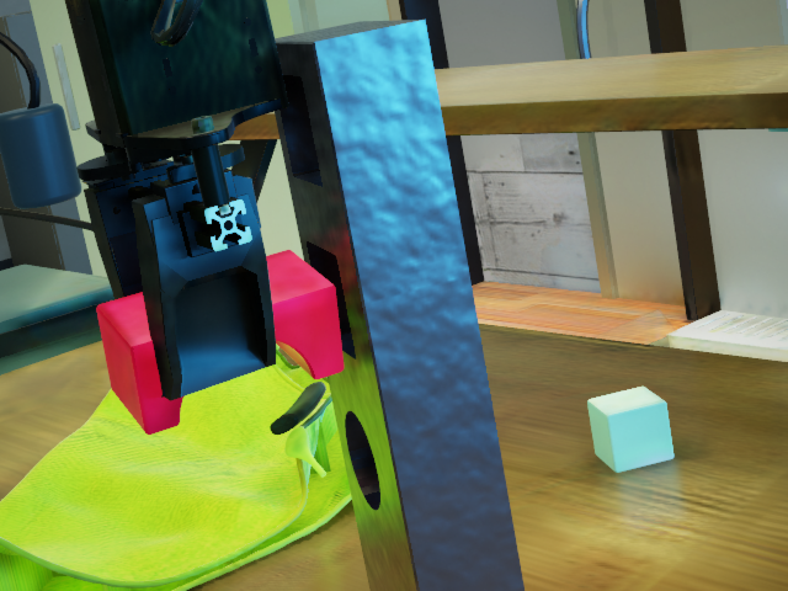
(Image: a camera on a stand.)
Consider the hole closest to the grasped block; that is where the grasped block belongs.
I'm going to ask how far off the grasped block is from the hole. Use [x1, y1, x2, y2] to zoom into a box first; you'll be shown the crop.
[30, 70, 460, 500]
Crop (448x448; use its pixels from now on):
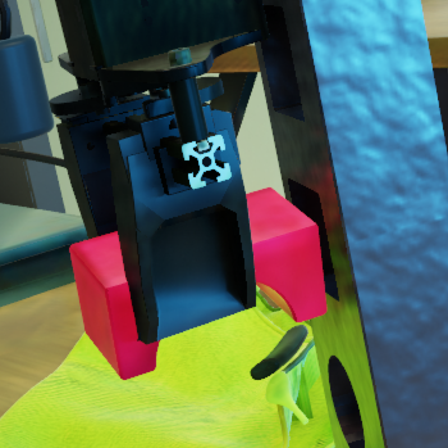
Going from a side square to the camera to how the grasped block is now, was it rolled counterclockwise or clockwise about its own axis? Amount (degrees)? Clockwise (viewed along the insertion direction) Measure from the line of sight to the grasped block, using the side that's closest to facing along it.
28.6° clockwise
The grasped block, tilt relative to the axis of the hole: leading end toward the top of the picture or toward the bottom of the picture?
up
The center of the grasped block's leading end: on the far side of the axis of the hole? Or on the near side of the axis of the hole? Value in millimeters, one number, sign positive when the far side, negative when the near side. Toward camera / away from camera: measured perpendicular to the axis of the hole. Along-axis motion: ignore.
3
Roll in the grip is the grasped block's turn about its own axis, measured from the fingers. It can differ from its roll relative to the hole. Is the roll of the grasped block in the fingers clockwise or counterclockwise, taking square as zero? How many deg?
13.9° clockwise
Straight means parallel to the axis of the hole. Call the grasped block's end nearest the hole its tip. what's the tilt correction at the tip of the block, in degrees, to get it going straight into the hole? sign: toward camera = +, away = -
+7.4°
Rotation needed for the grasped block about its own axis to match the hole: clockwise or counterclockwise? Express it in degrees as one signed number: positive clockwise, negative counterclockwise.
-14.4
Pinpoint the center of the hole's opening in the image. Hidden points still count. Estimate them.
(312, 238)
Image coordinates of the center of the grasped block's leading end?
(299, 248)
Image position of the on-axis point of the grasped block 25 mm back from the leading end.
(215, 275)
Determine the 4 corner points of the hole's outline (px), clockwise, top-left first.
(287, 177), (318, 193), (340, 302), (307, 279)
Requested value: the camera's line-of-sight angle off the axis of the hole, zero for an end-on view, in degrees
76.8
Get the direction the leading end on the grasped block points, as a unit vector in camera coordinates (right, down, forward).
[0.88, -0.27, 0.39]
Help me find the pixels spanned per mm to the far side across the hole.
0.8
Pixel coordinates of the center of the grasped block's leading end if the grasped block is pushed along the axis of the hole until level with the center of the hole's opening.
(311, 245)
